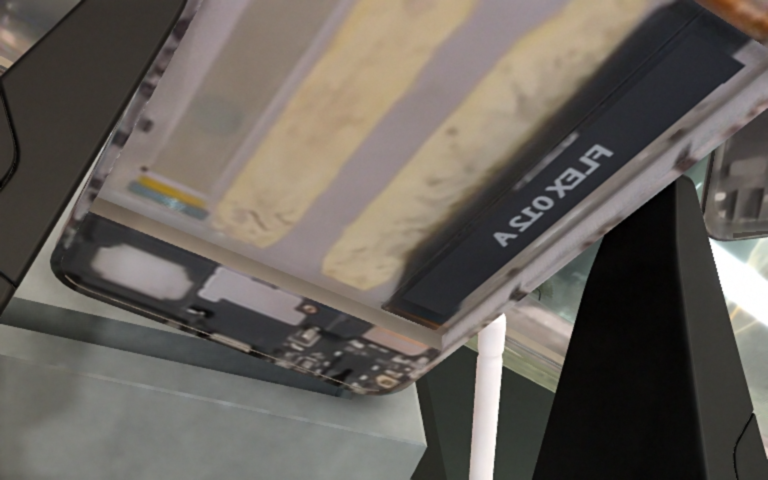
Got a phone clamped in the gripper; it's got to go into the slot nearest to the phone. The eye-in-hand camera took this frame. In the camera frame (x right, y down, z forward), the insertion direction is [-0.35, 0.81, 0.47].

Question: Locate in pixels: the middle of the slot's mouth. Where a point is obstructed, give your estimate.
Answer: (171, 346)

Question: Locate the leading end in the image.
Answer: (226, 333)

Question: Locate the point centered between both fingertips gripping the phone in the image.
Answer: (437, 65)

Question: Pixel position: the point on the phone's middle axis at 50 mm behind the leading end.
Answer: (360, 176)

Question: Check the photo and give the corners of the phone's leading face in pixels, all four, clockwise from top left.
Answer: (68, 259), (371, 372), (368, 399), (57, 286)

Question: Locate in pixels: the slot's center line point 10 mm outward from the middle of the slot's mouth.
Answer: (185, 304)

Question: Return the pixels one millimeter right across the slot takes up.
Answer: 5.5

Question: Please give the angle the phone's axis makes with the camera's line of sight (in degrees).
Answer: 36 degrees

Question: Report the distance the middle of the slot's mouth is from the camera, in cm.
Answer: 17.6 cm

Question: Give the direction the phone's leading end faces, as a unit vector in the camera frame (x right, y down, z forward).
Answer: [-0.51, 0.52, 0.68]

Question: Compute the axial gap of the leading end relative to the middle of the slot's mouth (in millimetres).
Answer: 6.4 mm

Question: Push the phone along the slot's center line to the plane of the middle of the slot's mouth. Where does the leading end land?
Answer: (217, 358)

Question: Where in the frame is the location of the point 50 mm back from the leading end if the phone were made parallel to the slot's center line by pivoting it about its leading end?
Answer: (312, 91)

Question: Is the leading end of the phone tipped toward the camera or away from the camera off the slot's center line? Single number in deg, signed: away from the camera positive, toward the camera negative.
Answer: 19

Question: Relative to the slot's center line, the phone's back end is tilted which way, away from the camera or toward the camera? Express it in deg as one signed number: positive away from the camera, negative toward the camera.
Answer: -19

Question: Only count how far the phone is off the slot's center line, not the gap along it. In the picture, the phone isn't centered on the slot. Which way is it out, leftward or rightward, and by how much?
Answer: Rightward, 8.6 mm

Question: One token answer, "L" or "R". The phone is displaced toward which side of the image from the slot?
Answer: R

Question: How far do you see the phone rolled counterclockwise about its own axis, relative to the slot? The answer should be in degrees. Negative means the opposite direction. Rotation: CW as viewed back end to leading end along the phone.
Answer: -1

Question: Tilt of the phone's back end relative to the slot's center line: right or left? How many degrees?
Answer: right, 12 degrees

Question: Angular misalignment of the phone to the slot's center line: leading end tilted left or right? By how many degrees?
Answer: left, 12 degrees
